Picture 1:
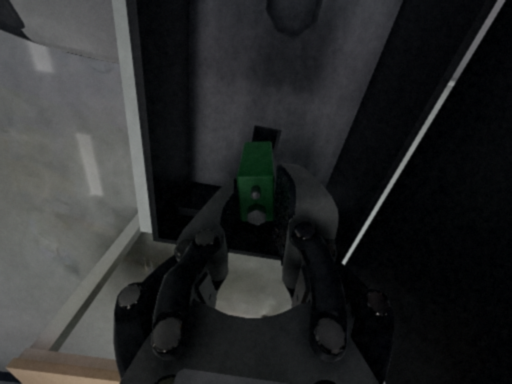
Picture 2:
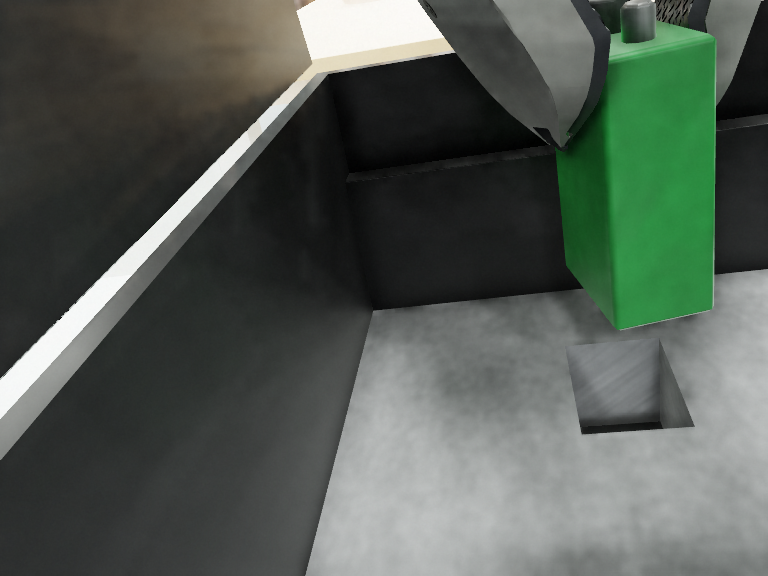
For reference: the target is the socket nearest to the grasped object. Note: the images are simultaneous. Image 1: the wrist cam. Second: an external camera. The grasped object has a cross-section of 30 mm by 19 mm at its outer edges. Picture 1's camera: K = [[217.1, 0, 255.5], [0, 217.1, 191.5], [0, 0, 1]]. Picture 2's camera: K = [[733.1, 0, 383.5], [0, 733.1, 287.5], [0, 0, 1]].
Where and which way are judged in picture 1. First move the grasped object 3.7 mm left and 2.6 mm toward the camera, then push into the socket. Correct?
Not yet. That move goes the wrong way. Roll the grasped object 12° clockwise, as seen from its rear end. Shift the grasped object 3.7 mm right and 2.6 mm toward the camera. Then guide it straight in.

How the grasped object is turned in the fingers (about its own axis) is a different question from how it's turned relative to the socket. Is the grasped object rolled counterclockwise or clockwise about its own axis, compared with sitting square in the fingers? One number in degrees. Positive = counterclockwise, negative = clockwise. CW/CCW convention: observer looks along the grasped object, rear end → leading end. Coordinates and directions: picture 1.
2
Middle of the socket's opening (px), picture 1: (264, 147)
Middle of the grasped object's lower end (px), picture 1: (258, 161)
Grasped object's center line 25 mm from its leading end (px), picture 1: (257, 177)
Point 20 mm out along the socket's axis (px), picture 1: (263, 157)
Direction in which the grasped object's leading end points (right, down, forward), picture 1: [0.03, -0.54, 0.84]
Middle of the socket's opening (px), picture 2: (623, 382)
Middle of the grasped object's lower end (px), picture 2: (634, 288)
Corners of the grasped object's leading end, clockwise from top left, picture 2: (564, 267), (648, 249), (717, 312), (616, 335)
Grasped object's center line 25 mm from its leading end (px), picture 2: (628, 171)
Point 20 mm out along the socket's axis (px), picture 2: (619, 300)
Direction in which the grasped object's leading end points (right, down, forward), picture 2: [0.19, 0.87, 0.45]
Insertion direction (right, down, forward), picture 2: [0.18, 0.88, 0.45]
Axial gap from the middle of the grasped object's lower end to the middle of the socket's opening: 20.6 mm
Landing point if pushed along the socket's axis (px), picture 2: (636, 372)
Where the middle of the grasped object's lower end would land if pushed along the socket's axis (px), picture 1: (259, 150)
